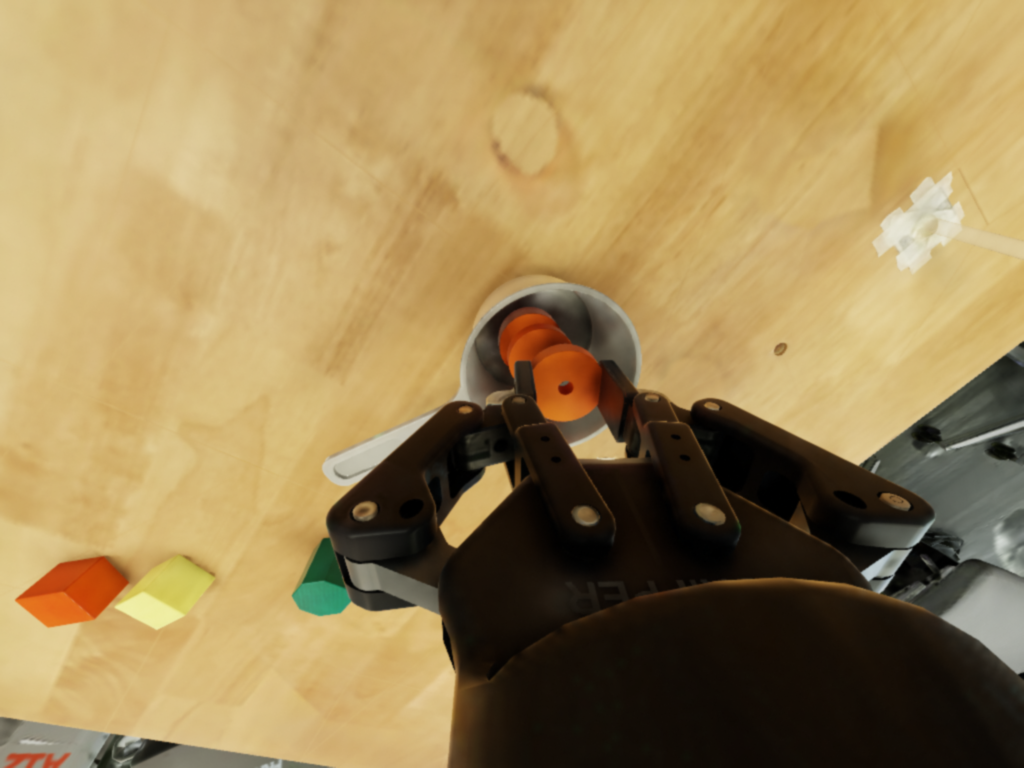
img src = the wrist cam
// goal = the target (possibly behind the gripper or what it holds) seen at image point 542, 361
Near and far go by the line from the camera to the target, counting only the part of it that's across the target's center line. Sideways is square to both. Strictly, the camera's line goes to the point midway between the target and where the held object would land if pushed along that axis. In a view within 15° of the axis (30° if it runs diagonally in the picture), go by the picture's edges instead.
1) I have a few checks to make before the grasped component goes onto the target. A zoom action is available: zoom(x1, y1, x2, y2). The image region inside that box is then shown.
zoom(460, 290, 640, 470)
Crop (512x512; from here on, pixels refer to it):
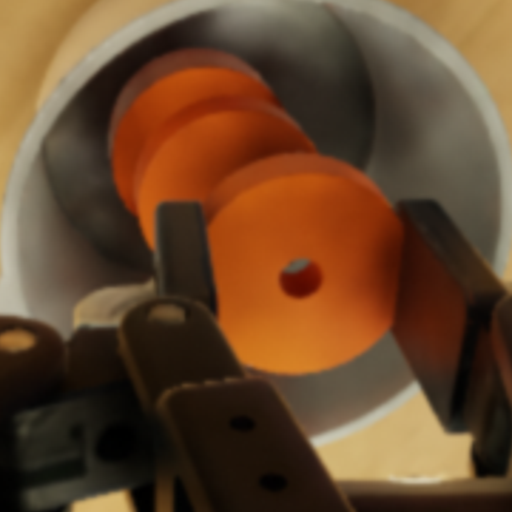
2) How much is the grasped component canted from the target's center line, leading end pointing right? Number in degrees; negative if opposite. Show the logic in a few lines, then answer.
Leading end at (291, 253)
10 mm back along its center line: (301, 279)
If it were straight, that would be at (305, 279)
The difference has a component of 3.7 px left
At about 6.22 px/mm, that's 3.7 / 6.22 = 0.6 mm
Its tail end leans asin(0.6 / 10) = 3° that way, so its leading end points right
=> 3
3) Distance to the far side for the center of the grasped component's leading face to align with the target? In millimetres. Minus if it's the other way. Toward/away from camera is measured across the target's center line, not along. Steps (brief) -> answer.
Leading end at (291, 253), target at (233, 202)
Gap along the axis ≈ 22.0 mm
Pushed straight on, it lands at (265, 204)
Its miss has a component of 16.1 px to the far side
Scale that way ≈ 4.76 px/mm
Offset = 16.1 / 4.76 = 3.4 mm
=> -3.4
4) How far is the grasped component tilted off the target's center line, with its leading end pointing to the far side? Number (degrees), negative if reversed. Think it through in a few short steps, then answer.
Leading end at (291, 253)
10 mm back along its center line: (301, 279)
If it were straight, that would be at (305, 279)
The difference has a component of 2.0 px to the near side
At about 5.35 px/mm, that's 2.0 / 5.35 = 0.4 mm
Its tail end leans asin(0.4 / 10) = 2° that way, so its leading end points to the far side
=> 2
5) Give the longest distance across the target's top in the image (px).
193 px
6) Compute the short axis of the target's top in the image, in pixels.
174 px
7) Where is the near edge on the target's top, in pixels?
(192, 120)
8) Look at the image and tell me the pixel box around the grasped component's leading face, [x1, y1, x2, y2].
[185, 152, 396, 345]
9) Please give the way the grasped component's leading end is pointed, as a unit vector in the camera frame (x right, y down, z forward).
[-0.03, -0.43, 0.90]
